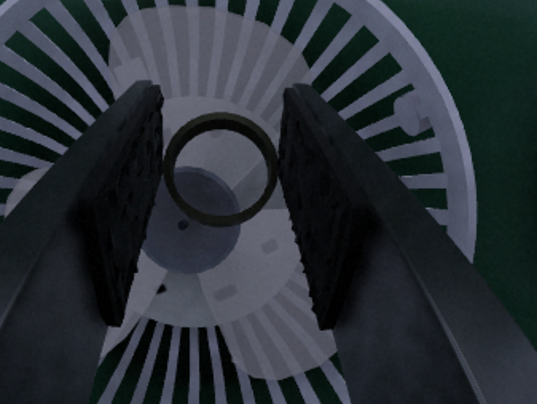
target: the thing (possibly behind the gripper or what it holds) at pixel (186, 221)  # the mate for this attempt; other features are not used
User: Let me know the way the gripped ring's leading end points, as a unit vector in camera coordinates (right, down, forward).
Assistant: [-0.02, 0.31, 0.95]
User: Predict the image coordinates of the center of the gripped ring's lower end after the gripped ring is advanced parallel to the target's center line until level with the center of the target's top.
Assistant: [220, 173]
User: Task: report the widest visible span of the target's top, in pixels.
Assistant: 106 px
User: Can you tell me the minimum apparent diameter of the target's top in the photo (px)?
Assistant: 103 px
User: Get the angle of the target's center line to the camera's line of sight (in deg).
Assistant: 7°
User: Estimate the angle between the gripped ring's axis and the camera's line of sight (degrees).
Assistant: 15°
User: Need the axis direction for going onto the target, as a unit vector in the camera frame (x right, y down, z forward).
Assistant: [-0.02, 0.09, 1.00]
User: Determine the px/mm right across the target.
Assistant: 3.6
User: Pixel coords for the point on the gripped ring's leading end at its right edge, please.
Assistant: [274, 173]
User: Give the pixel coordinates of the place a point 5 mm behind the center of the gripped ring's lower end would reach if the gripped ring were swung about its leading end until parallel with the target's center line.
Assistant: [220, 172]
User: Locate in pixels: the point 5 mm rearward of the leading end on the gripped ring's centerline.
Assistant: [220, 168]
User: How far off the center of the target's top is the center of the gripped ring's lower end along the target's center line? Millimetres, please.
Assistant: Can't tell exactly from nearly end-on: about 0 to 6 mm. A look from the side would help.
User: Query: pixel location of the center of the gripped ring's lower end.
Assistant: [220, 173]
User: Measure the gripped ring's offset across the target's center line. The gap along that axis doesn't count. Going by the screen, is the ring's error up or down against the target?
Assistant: The error is up on the screen.
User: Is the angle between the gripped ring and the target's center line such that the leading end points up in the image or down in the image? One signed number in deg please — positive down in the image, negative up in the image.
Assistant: 13
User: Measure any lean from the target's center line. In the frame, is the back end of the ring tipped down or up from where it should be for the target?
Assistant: up
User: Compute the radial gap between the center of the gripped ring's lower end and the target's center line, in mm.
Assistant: 16 mm
